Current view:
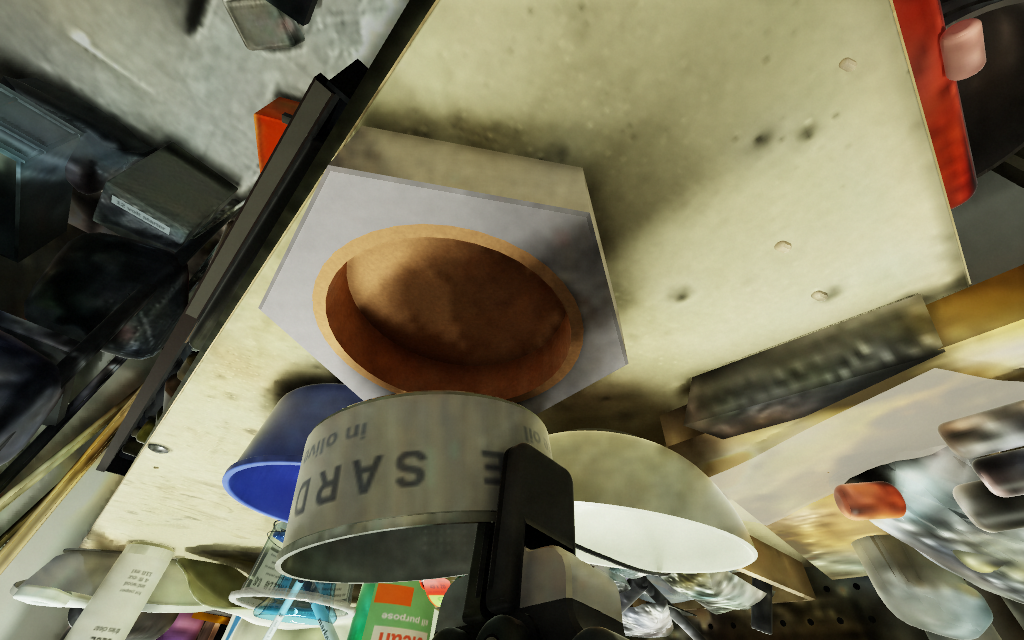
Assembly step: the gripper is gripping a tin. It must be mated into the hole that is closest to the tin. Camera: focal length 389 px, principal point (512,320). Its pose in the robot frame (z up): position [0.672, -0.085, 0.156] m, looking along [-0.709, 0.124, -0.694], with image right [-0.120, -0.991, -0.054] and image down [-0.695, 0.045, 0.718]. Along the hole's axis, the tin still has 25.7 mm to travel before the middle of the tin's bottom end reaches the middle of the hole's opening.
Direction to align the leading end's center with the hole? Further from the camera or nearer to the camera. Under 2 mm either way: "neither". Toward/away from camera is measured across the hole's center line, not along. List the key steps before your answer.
Leading end at (433,445), hole at (450,338)
Gap along the axis ≈ 25.7 mm
Pushed straight in, it lands at (446,385)
Its miss has a component of 47.2 px further from the camera
Scale that way ≈ 1.59 px/mm
Offset = 47.2 / 1.59 = 29.7 mm
So: Nearer
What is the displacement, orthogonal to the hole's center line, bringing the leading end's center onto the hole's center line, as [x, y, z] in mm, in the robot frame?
[28.4, -8.5, 0.0]
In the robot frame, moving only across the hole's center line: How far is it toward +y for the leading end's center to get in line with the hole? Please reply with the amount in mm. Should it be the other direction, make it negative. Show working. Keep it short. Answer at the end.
Move to the right ≈ -2.2 mm, along [-0.36, -0.93, 0.00]
Move further from the camera ≈ -29.6 mm, along [-0.93, 0.36, 0.00]
y: -2.2 × -0.93 + -29.6 × 0.36 = -8.6 mm
So: -8.6
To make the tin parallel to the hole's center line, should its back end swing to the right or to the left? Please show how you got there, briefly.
Leading end at (433,445)
30 mm back along its center line: (432,540)
If it were straight, that would be at (414,539)
The difference has a component of 17.6 px to the right
At about 3.3 px/mm, that's 17.6 / 3.3 = 5.3 mm
Its back end leans asin(5.3 / 30) = 10° that way, so its leading end points to the left
So: Left
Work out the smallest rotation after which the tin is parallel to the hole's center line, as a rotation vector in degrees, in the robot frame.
[-9, 5, 0]
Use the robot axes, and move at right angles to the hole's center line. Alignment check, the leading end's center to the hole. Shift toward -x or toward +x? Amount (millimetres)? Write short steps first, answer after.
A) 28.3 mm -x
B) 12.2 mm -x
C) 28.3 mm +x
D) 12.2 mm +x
Move to the right ≈ -2.2 mm, along [-0.36, -0.93, 0.00]
Move further from the camera ≈ -29.6 mm, along [-0.93, 0.36, 0.00]
x: -2.2 × -0.36 + -29.6 × -0.93 = 28.3 mm
So: C
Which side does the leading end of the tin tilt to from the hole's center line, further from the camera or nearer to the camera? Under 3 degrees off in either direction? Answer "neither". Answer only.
neither
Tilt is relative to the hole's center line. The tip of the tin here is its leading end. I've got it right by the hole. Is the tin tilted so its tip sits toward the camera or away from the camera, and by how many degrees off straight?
Tip toward the camera, 2°
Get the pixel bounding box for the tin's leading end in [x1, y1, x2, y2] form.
[308, 388, 545, 483]
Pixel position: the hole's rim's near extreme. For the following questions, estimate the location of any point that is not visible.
(469,241)
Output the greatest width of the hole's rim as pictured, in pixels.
248 px
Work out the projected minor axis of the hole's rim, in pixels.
160 px
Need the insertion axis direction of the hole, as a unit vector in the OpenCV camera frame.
[0.05, -0.72, 0.69]
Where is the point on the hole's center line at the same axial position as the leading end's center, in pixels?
(436,402)
